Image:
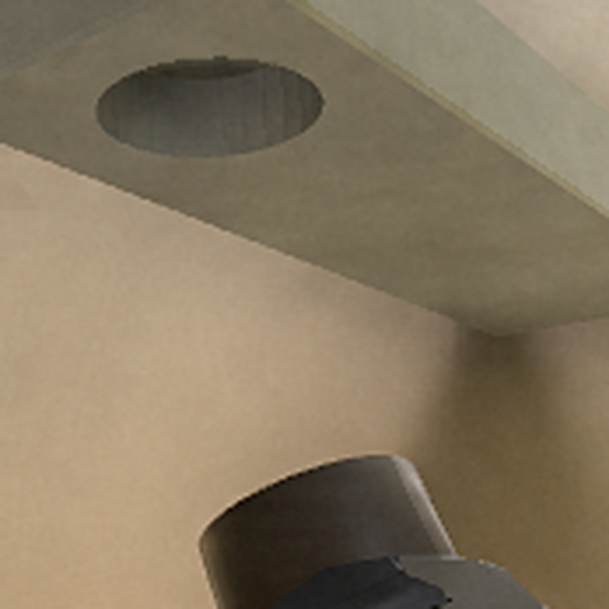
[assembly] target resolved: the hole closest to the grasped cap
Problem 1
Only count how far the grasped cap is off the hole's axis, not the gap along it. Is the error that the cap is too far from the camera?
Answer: Yes

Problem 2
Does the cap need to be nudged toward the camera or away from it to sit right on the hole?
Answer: Toward it

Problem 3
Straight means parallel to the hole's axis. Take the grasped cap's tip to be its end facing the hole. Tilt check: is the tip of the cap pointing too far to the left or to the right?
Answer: left

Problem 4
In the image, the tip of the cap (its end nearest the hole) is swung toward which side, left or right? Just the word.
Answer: left

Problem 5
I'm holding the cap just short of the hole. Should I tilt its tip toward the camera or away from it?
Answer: Toward the camera.

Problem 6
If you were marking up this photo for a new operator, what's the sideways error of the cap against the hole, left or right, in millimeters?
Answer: Right, 5 mm

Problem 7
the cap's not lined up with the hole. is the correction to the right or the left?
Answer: to the left

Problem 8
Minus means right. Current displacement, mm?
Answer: -5 mm
